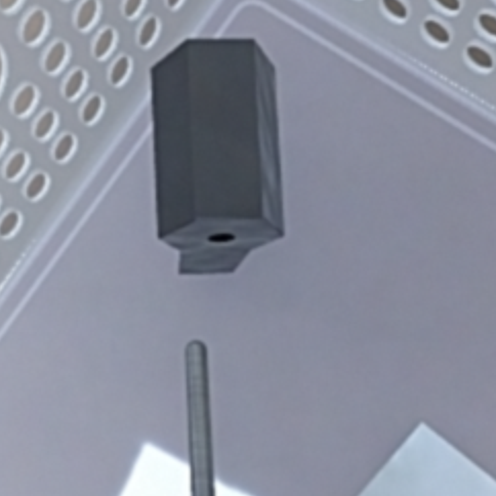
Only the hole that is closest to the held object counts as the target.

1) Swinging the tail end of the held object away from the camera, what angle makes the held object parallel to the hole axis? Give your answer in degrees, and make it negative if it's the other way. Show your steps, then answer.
If it were straight, the held object would be seen about 80° from end-on
It's seen about 63° from end-on
Its tail end leans 80 - 63 = 17° closer to the camera, so its leading end points farther from the camera
=> 17
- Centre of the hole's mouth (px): [221, 238]
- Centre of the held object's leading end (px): [195, 341]
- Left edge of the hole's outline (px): [207, 238]
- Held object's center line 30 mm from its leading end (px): [201, 469]
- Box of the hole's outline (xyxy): [207, 233, 235, 242]
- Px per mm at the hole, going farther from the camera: 1.4
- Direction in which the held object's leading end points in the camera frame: [-0.03, -0.92, 0.38]
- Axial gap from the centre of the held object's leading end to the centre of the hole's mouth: 22.6 mm
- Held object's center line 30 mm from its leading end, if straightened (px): [201, 476]
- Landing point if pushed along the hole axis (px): [190, 242]
